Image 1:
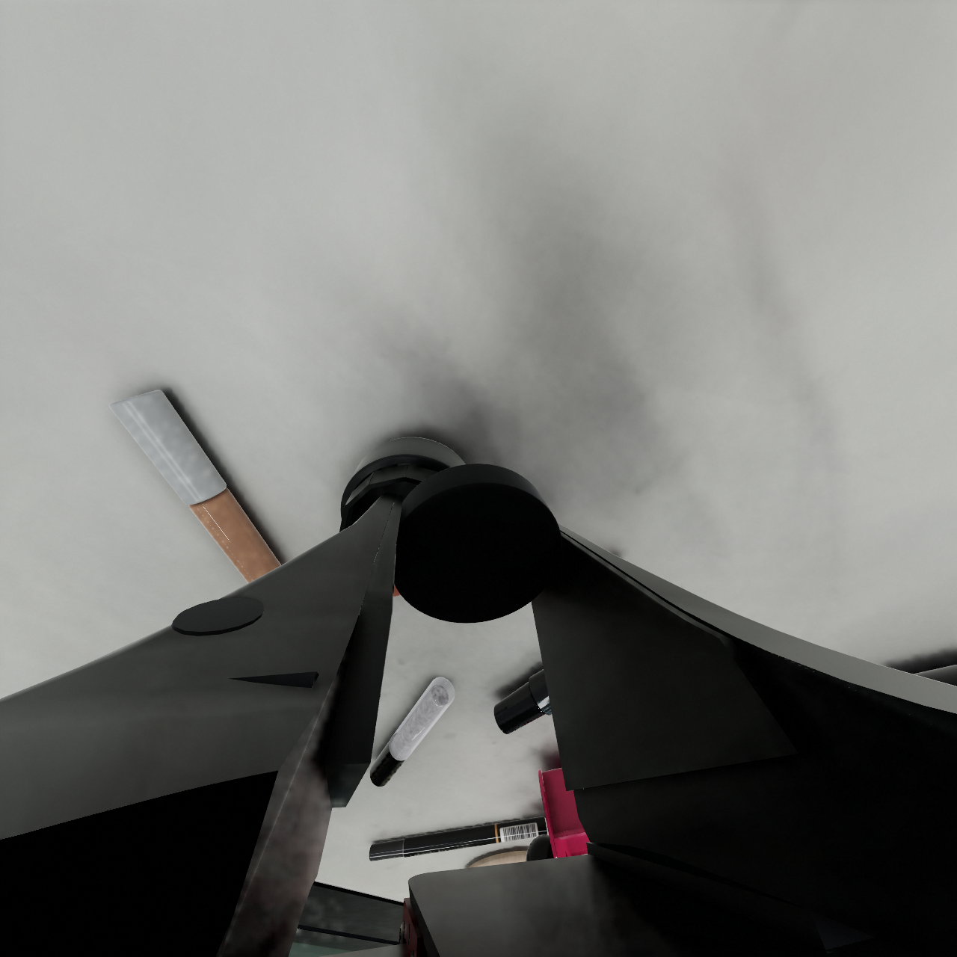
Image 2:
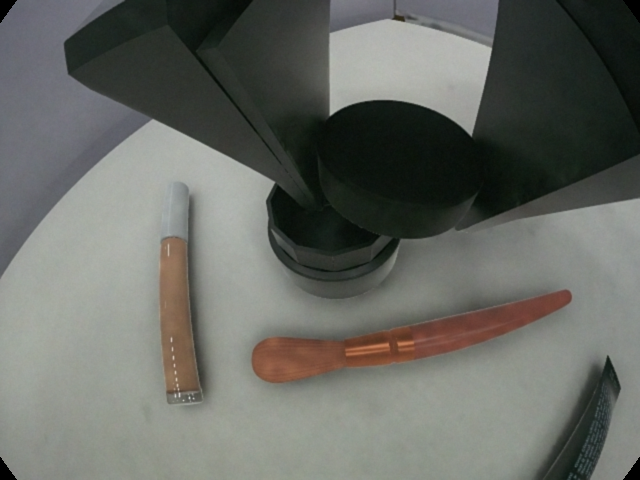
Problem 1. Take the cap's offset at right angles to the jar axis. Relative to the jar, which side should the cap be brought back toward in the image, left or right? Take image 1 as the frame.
Left
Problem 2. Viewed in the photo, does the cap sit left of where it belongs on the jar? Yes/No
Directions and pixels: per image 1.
No
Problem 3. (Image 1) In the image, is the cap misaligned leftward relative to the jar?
No
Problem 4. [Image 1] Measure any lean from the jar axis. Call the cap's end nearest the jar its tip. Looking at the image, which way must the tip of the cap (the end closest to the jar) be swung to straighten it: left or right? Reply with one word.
right
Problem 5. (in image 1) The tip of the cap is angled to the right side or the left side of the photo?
It is angled to the left side.
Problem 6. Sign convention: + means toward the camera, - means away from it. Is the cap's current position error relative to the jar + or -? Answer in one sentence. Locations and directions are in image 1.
The error is +.
